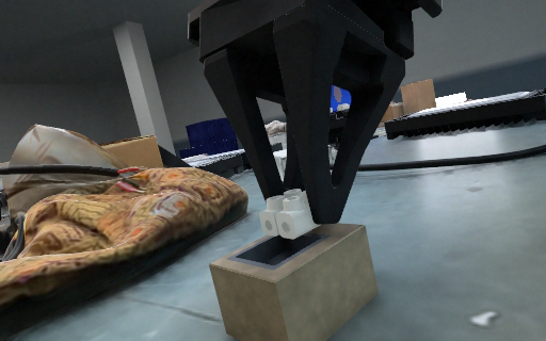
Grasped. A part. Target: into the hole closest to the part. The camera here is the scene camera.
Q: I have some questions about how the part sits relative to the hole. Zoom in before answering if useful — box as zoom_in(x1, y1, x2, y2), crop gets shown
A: zoom_in(180, 130, 390, 340)
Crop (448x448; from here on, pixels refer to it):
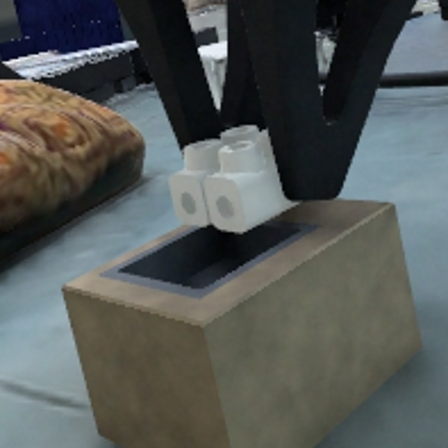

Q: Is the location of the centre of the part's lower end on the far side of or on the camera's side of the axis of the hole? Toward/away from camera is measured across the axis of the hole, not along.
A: far side

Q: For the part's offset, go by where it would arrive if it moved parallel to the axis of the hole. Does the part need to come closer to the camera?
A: Yes.

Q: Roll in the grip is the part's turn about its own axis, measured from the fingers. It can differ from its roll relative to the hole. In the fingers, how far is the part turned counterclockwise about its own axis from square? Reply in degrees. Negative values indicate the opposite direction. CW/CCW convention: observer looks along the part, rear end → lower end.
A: -5

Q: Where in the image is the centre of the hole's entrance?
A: x=209, y=250

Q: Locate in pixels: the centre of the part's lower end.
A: x=253, y=207

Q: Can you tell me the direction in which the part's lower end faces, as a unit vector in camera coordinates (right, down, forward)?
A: [0.21, 0.97, 0.13]

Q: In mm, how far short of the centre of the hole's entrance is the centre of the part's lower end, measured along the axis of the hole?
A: 3.6 mm

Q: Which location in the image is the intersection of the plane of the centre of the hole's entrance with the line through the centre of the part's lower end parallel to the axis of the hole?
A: x=257, y=223

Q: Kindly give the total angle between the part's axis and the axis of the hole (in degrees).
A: 1
